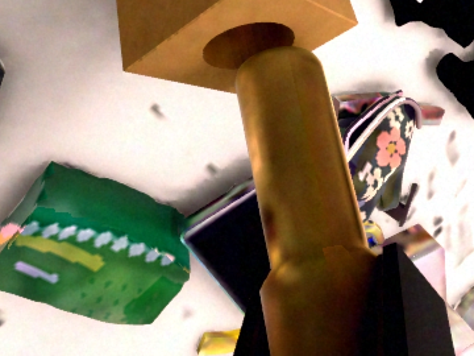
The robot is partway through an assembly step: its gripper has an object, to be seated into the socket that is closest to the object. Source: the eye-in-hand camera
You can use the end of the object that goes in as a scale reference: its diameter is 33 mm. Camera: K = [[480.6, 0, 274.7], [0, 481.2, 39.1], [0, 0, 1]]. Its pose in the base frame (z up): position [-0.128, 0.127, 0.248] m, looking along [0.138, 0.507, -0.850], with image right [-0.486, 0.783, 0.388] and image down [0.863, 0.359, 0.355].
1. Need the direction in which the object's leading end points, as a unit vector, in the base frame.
[-0.50, -0.10, -0.86]
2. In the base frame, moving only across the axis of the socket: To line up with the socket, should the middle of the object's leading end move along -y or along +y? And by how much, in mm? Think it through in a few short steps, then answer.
Move right ≈ -8.2 mm, along [-0.68, 0.69, 0.26]
Move farther from the camera ≈ -7.8 mm, along [0.47, 0.68, -0.57]
y: -8.2 × 0.69 + -7.8 × 0.68 = -11.0 mm
Answer: -y, 11.0 mm
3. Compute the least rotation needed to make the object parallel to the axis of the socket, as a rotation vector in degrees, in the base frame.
[-8, 5, 4]
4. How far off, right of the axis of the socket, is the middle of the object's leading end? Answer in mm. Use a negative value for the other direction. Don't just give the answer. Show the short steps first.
Leading end at [278, 72], socket at [249, 47]
Gap along the axis ≈ 9.0 mm
Pushed straight in, it lands at [272, 51]
Its miss has a component of 22.0 px right
Scale that way ≈ 2.68 px/mm
Offset = 22.0 / 2.68 = 8.2 mm
Answer: +8.2
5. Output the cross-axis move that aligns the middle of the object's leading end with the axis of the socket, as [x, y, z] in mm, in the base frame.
[1.9, -10.9, 2.3]
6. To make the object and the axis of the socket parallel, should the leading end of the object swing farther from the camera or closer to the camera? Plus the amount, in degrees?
closer, 10 degrees
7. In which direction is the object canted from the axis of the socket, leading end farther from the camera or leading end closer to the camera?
farther
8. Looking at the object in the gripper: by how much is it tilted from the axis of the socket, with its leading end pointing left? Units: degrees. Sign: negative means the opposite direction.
-3
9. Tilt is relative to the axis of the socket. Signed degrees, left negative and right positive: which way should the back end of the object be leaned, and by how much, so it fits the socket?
+3°
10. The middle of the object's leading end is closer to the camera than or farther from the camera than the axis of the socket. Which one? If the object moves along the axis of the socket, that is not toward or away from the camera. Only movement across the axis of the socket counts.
farther
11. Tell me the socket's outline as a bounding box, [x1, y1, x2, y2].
[202, 22, 294, 69]
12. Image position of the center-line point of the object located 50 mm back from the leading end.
[306, 204]
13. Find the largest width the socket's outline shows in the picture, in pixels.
95 px
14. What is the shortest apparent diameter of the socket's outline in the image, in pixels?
43 px
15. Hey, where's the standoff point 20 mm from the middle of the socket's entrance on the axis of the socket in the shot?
[261, 97]
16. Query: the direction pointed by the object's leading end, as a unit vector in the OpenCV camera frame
[-0.17, -0.78, 0.61]
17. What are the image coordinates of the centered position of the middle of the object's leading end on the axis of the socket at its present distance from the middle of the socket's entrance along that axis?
[254, 69]
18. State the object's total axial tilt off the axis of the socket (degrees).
11 degrees
